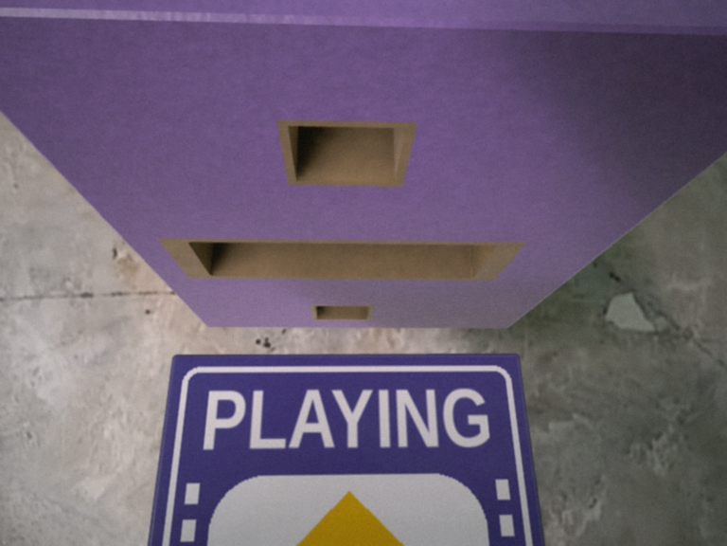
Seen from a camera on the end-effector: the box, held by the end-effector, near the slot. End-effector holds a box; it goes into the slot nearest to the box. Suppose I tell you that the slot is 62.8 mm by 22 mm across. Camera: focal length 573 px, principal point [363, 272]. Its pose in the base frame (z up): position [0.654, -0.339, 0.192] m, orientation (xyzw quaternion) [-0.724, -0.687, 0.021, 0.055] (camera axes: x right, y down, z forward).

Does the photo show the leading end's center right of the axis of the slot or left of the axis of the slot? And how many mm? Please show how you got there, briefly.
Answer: Leading end at [347, 368], slot at [343, 261]
Gap along the axis ≈ 25.2 mm
Pushed straight in, it lands at [347, 243]
Its miss has a component of 4.2 px right
Scale that way ≈ 4.73 px/mm
Offset = 4.2 / 4.73 = 0.9 mm
So: right, 0.9 mm
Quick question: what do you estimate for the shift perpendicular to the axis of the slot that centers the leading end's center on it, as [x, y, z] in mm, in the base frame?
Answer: [2.3, -0.9, -10.8]
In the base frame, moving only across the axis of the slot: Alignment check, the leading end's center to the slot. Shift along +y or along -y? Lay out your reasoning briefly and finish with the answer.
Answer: Move right ≈ -0.9 mm, along [0.06, 1.00, 0.01]
Move farther from the camera ≈ 11.0 mm, along [0.21, 0.00, -0.98]
y: -0.9 × 1.0 + 11.0 × 0.0 = -0.9 mm
So: -y
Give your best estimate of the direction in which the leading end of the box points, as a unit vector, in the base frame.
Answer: [-0.94, 0.05, -0.33]
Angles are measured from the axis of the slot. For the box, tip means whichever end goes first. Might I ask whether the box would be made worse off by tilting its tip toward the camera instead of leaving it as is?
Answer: No
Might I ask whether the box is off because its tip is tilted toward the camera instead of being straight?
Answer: No
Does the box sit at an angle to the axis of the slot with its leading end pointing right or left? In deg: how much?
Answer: 0 deg
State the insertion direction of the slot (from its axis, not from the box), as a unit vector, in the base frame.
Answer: [-0.98, 0.06, -0.21]
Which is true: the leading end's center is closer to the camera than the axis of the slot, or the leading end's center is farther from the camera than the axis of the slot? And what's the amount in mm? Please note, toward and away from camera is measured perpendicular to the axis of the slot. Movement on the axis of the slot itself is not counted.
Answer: closer, 11.0 mm
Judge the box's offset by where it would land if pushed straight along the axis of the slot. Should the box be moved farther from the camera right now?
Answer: Yes
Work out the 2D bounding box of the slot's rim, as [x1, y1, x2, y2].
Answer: [187, 241, 497, 278]
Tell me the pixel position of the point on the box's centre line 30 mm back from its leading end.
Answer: [347, 544]
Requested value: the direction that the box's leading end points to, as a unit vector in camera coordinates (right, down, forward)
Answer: [-0.02, -0.90, 0.43]
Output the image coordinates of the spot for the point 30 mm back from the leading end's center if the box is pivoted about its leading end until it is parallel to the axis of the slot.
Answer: [346, 543]
